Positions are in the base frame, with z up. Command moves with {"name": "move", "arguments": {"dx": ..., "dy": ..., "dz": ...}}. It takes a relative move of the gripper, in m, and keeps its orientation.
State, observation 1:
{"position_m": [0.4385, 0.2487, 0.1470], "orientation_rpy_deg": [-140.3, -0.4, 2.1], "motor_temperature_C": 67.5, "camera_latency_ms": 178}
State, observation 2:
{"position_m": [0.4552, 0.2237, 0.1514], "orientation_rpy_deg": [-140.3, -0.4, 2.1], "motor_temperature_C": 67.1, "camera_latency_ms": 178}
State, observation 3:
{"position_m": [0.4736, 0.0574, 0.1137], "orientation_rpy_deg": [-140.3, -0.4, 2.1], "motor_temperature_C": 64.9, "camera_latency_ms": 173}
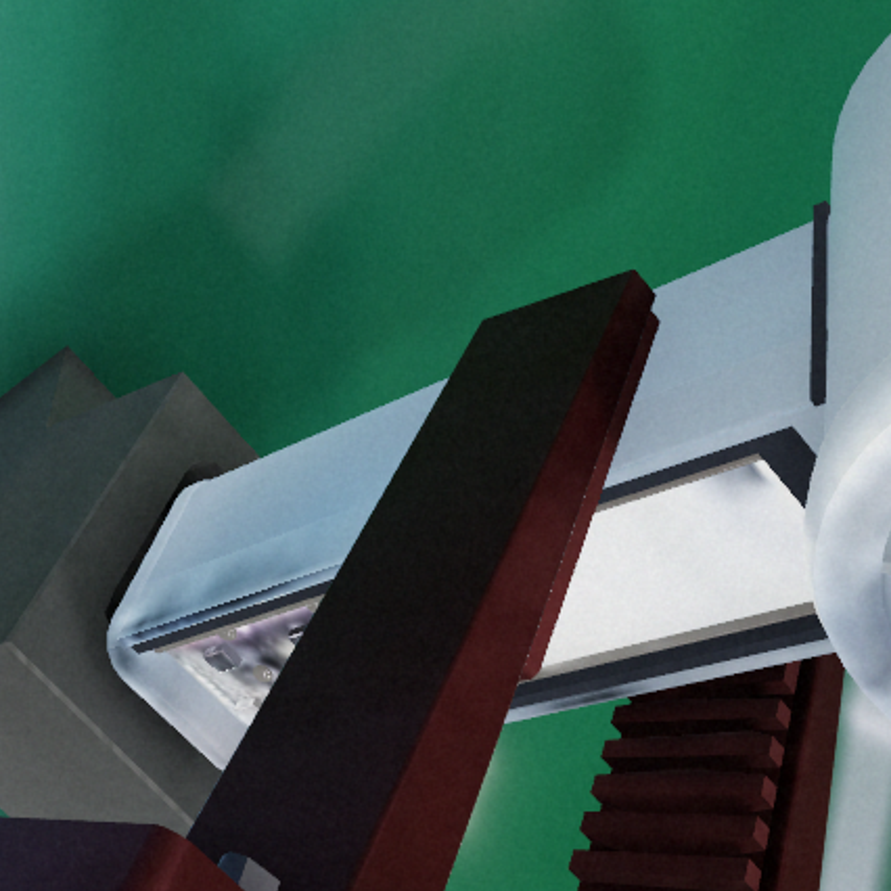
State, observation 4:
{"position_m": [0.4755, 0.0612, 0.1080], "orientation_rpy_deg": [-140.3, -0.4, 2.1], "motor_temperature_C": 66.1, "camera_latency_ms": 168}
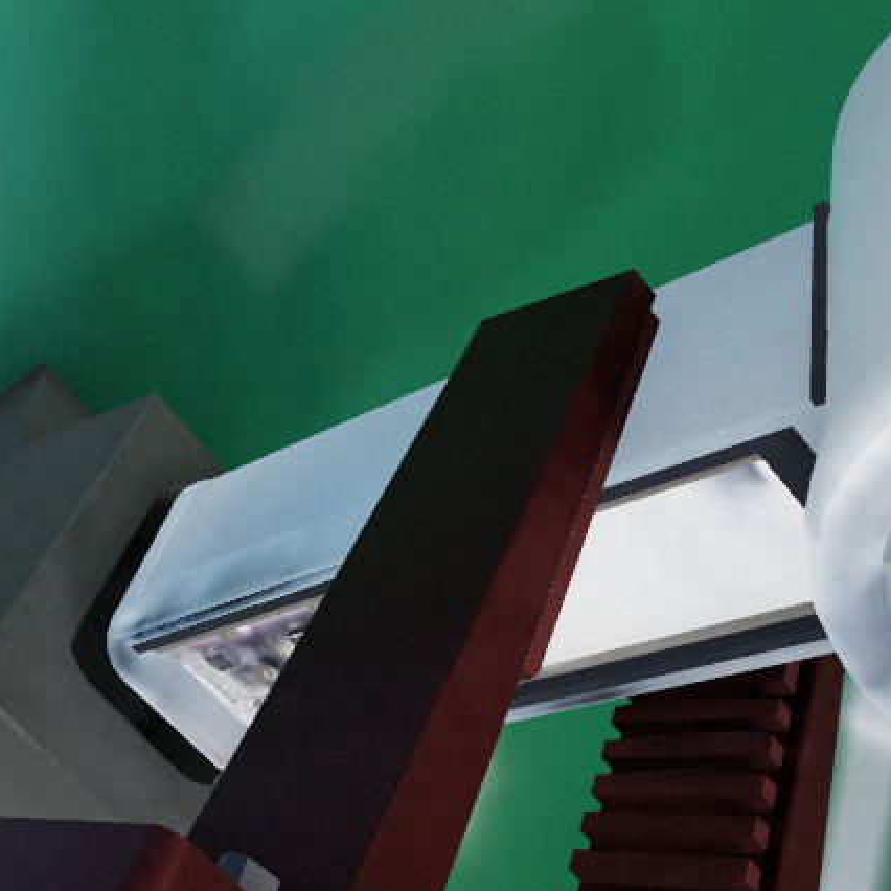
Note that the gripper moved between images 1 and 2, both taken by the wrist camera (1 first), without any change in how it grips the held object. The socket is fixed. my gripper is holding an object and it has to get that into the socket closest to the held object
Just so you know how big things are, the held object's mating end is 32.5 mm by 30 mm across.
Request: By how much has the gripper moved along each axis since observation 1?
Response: [0.0370, -0.1875, -0.0390]
